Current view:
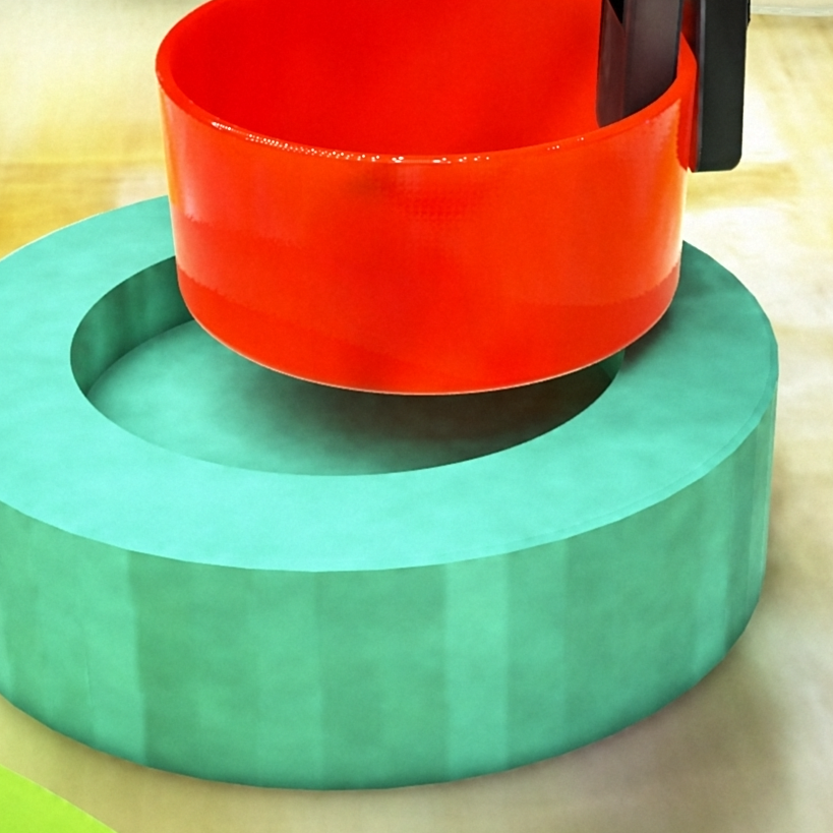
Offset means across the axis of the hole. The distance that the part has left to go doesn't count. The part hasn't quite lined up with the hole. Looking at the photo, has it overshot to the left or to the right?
It has overshot to the right.

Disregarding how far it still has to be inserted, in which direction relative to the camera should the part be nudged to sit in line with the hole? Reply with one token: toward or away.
toward
